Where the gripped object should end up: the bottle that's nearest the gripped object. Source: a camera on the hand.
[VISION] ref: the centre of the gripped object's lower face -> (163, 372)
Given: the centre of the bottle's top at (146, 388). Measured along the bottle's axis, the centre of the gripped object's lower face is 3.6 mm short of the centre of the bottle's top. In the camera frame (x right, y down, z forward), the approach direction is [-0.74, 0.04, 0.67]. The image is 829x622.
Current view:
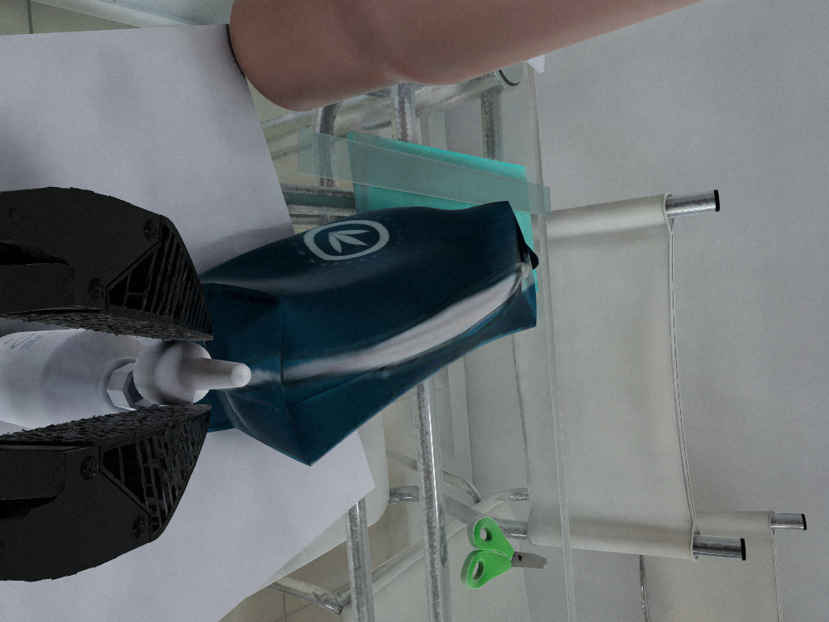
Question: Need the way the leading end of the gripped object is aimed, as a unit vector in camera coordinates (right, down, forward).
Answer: [-0.75, 0.05, 0.66]
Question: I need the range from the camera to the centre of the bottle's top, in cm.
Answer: 21.0 cm
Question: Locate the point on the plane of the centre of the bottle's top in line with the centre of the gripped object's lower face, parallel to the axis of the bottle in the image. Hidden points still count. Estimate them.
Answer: (157, 372)
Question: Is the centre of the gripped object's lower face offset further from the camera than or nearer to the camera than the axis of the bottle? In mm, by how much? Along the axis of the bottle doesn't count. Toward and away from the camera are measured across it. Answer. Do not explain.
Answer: 2.8 mm further
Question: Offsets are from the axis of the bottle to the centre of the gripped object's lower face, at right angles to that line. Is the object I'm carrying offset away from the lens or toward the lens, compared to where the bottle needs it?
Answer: It's offset away from the lens.
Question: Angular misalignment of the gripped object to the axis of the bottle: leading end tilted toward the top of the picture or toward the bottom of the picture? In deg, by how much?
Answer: 1° down
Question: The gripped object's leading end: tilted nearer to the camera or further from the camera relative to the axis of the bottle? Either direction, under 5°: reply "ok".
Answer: ok
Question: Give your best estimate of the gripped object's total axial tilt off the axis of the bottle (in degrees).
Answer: 1
